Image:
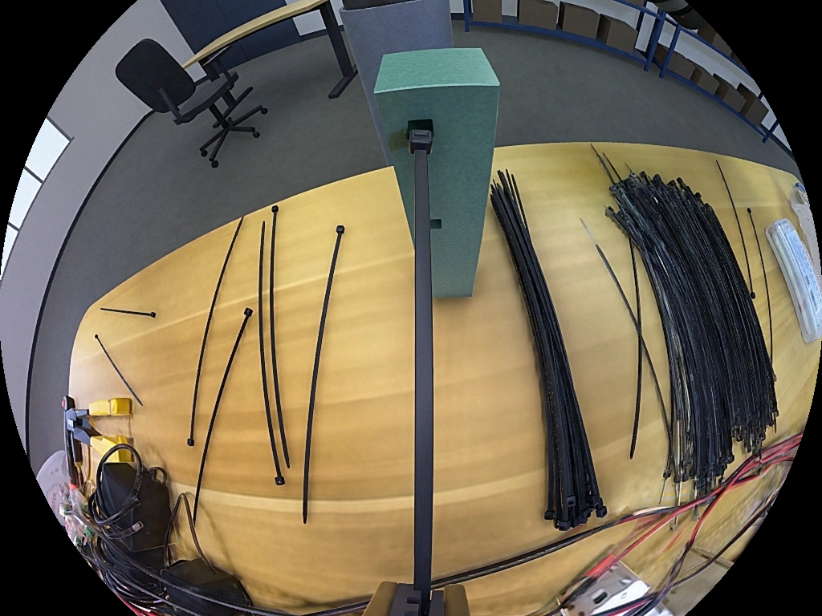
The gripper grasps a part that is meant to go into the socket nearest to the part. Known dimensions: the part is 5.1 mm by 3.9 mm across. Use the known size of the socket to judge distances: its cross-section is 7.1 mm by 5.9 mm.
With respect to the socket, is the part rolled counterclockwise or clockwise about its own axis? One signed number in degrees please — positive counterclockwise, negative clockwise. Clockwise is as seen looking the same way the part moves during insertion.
-10
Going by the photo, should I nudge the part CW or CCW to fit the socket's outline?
Nudge it 10° CCW.
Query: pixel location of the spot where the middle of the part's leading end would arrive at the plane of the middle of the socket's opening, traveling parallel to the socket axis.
(420, 129)
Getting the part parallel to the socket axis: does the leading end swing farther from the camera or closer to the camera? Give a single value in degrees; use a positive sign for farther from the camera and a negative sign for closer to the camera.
1
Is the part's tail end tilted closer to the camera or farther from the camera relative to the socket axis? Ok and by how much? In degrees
farther, 1 degree
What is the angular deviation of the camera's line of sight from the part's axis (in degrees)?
37 degrees
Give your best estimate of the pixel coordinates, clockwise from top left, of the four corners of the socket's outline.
(402, 121), (432, 118), (434, 137), (405, 139)
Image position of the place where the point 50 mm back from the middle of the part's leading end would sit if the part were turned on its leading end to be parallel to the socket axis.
(421, 354)
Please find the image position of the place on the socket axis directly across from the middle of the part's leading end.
(418, 135)
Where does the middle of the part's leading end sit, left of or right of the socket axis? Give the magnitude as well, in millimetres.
right, 0.4 mm
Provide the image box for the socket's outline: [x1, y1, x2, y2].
[402, 118, 434, 139]
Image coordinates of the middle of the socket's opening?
(418, 129)
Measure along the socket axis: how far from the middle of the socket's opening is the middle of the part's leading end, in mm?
2.5 mm
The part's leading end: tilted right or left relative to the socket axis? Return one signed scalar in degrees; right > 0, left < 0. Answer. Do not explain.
-1
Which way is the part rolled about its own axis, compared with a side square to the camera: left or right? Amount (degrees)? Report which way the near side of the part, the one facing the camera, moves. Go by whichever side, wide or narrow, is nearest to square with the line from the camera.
right, 5 degrees
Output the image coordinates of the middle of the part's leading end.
(420, 135)
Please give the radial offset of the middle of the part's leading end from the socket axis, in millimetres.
0.4 mm
